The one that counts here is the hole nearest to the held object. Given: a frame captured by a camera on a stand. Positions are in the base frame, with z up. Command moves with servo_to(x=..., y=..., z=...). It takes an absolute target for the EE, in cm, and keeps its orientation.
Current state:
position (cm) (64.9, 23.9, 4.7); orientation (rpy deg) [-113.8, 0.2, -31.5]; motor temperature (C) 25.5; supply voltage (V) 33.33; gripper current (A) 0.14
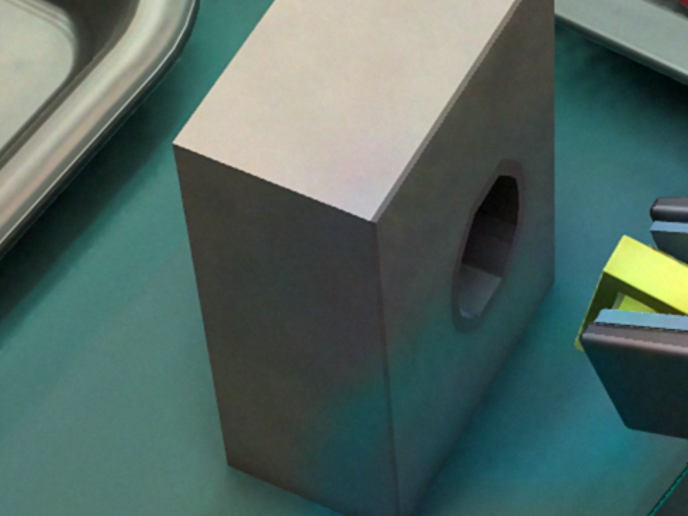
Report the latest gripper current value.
0.14 A
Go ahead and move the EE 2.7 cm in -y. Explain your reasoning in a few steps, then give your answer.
Now at (64.9, 23.9, 4.7)
Move by (0.0, -2.7, 0.0)
x: 64.9 + 0.0 = 64.9
y: 23.9 - 2.7 = 21.2
z: 4.7 + 0.0 = 4.7
So: servo_to(x=64.9, y=21.2, z=4.7)
